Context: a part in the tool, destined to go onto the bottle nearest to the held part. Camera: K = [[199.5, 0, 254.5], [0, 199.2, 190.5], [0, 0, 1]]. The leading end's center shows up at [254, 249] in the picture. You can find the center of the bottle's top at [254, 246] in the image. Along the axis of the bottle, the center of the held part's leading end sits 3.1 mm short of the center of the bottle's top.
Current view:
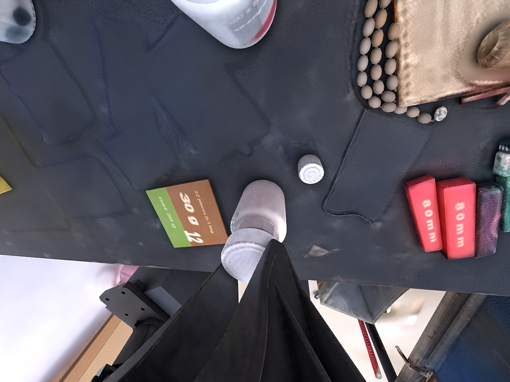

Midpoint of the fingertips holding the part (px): [249, 253]
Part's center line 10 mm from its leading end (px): [251, 260]
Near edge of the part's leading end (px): [258, 227]
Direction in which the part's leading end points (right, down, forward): [0.18, -0.46, 0.87]
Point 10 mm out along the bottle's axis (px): [252, 257]
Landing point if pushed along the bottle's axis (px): [254, 245]
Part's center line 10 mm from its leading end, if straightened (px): [252, 260]
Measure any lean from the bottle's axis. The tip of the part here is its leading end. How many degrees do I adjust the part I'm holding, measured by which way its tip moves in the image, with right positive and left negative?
-2°
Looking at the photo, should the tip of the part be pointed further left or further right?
It should be pointed further left.
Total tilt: 3 deg
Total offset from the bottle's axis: 0 mm
